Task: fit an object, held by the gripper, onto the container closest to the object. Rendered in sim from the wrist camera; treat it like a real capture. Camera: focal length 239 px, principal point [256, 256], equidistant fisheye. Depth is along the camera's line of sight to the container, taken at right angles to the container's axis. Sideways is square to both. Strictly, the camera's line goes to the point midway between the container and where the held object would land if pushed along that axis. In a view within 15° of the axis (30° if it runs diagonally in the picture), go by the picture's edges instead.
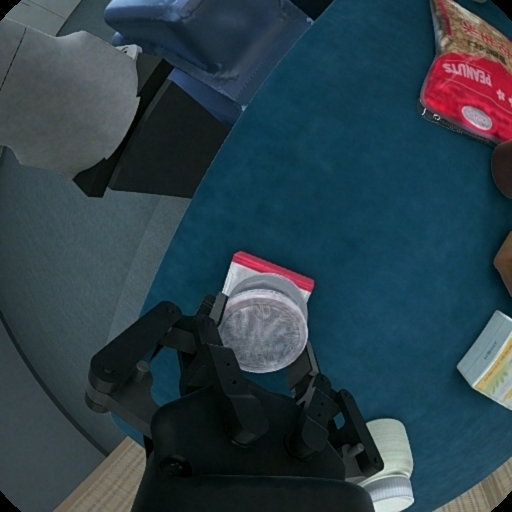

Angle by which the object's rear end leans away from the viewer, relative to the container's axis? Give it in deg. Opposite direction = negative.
0
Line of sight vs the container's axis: 27°
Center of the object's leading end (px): [260, 330]
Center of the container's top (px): [262, 320]
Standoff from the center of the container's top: 0.009 m
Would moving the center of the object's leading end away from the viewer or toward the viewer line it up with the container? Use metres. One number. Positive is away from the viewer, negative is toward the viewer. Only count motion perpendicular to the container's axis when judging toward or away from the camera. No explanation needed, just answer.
-0.003
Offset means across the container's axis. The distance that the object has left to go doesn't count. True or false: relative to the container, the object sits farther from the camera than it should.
True
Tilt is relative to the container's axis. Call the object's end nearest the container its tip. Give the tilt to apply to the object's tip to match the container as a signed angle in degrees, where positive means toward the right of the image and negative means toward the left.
+14°
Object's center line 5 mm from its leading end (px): [260, 334]
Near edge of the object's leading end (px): [280, 292]
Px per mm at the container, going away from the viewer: 1.2
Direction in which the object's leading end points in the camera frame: [0.02, -0.26, 0.97]
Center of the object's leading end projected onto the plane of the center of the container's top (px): [263, 325]
